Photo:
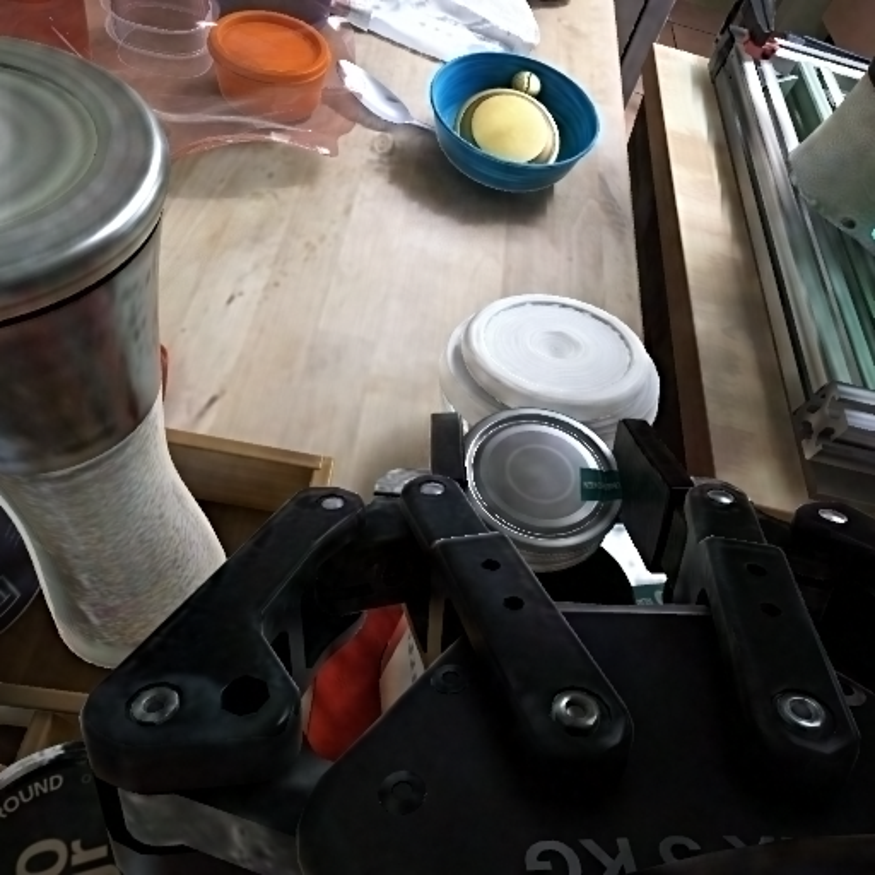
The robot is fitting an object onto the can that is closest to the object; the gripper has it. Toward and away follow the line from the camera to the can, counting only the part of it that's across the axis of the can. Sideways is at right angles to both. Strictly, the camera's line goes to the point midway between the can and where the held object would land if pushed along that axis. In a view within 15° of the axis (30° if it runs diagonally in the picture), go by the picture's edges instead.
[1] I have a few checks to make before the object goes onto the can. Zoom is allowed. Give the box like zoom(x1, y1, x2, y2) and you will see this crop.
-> zoom(240, 270, 760, 790)
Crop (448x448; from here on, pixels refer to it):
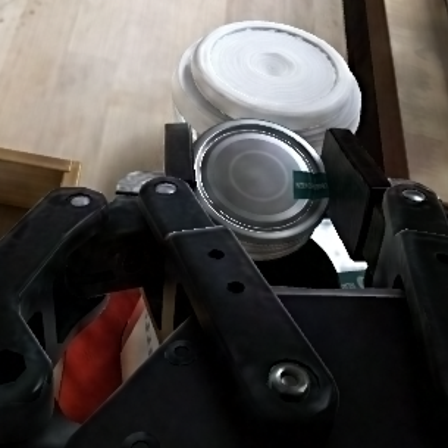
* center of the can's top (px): x=281, y=282
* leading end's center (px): x=249, y=198
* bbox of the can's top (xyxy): [218, 223, 342, 348]
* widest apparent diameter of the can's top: 135 px
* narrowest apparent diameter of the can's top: 112 px
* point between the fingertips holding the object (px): x=253, y=154
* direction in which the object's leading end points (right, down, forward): [-0.10, 0.60, 0.80]
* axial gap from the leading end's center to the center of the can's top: 6.1 mm
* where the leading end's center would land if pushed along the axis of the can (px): x=243, y=207
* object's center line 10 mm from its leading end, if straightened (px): x=260, y=182
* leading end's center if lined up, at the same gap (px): x=289, y=274

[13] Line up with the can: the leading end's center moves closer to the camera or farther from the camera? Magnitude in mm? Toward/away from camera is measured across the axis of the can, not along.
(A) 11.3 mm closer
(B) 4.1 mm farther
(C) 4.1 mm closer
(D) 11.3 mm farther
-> A

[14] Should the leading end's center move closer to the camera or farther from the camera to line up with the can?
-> closer

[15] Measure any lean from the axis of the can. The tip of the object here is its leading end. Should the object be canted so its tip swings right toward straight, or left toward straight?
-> Left

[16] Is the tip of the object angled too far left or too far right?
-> Too far right

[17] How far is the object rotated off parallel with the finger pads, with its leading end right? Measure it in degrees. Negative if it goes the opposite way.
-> -3
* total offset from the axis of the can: 25.8 mm
